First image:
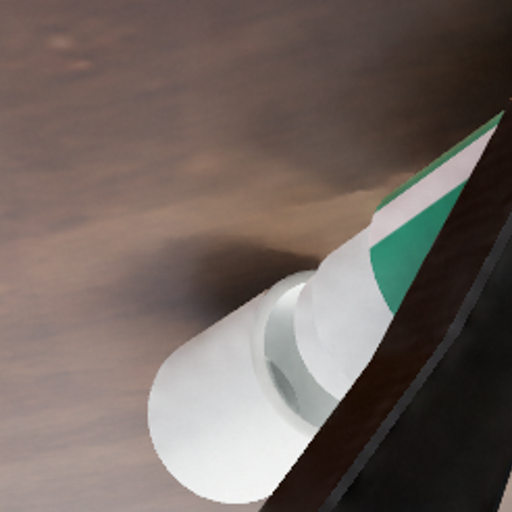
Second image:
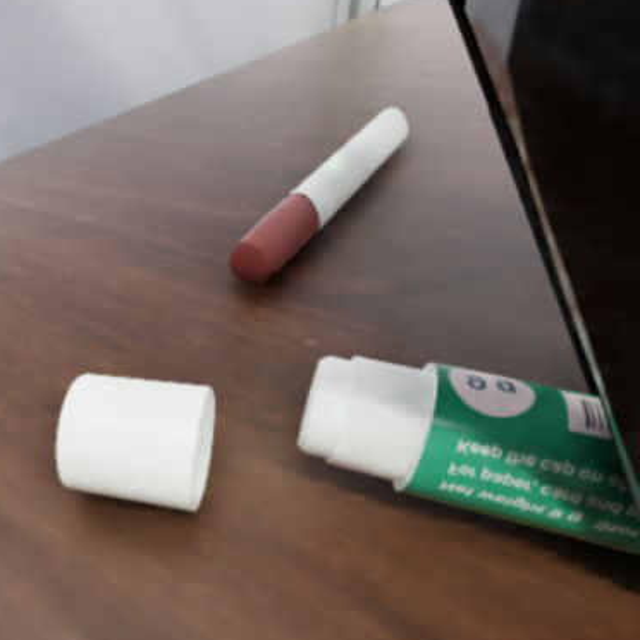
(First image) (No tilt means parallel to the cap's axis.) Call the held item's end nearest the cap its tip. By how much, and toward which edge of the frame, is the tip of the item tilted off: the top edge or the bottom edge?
3° toward the bottom edge

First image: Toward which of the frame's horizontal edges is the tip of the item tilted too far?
Toward the bottom edge

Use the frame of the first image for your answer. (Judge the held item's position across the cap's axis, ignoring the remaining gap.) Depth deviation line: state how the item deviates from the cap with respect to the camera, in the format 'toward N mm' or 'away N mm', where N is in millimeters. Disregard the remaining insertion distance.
toward 9 mm

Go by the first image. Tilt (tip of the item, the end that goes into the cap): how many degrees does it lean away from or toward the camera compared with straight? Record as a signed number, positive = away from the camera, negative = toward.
-7°
